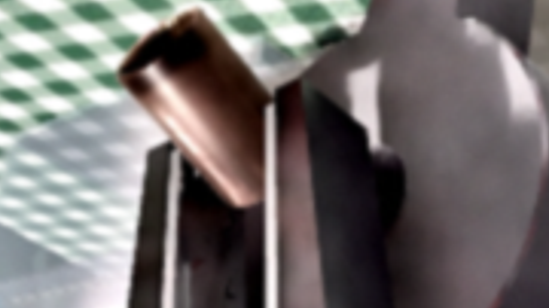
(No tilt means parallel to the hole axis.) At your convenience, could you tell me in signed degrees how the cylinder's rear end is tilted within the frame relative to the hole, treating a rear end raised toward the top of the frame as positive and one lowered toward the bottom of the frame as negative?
+19.0°
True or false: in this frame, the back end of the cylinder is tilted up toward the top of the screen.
True
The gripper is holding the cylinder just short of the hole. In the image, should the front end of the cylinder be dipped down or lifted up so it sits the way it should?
up
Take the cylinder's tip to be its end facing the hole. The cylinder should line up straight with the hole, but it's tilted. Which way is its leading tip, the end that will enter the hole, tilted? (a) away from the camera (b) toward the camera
b
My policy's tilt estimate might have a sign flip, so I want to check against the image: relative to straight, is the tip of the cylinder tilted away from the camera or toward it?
The tip is tilted toward the camera.
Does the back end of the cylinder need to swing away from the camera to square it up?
No
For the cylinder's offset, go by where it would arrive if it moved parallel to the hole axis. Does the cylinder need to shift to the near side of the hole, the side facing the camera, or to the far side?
near
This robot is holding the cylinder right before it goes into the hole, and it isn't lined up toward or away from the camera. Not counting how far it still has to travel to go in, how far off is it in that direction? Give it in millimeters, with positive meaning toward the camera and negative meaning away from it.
-6.2 mm
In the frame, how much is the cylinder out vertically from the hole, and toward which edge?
2.9 mm, toward the bottom edge
